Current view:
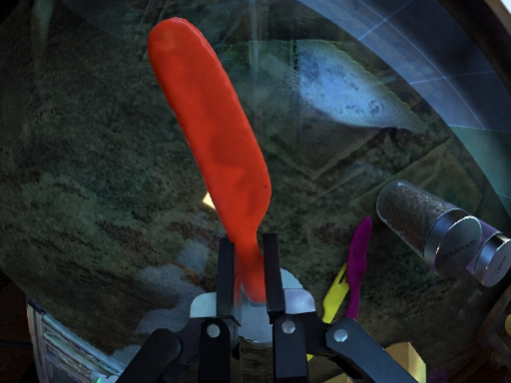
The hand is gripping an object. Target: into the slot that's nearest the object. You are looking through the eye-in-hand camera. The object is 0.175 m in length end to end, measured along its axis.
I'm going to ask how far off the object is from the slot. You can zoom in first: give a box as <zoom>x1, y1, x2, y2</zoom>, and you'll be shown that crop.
<zoom>230, 240, 330, 340</zoom>
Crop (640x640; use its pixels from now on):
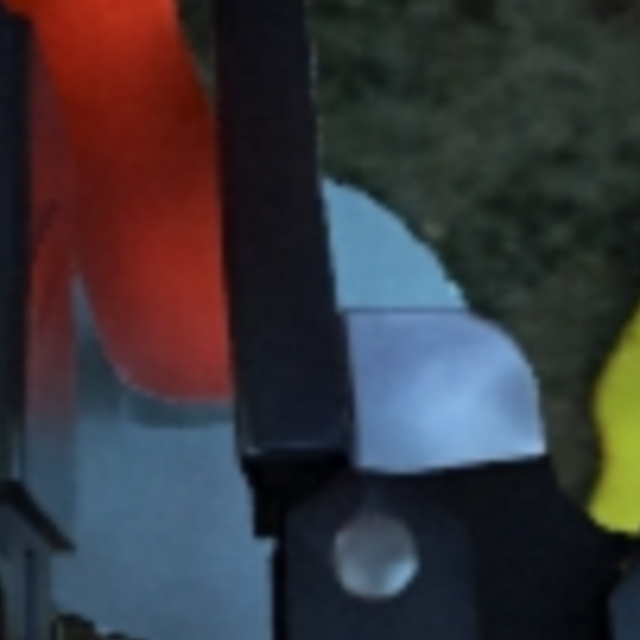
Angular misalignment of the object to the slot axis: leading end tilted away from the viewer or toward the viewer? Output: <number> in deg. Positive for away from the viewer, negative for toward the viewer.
-2
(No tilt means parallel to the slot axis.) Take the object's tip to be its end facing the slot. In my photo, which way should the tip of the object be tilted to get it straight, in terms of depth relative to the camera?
Away from the camera
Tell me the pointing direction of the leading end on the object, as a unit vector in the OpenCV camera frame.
[0.13, 0.70, 0.71]
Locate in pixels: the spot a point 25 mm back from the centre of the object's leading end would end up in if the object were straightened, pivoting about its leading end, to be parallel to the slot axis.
(188, 326)
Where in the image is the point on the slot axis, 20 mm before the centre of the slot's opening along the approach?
(196, 345)
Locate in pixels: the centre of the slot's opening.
(216, 395)
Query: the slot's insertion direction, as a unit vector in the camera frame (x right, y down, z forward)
[0.14, 0.66, 0.74]
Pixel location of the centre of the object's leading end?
(214, 394)
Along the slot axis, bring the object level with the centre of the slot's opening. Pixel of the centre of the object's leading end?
(218, 403)
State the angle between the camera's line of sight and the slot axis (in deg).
17
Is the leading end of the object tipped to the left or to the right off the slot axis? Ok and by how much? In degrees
1° left
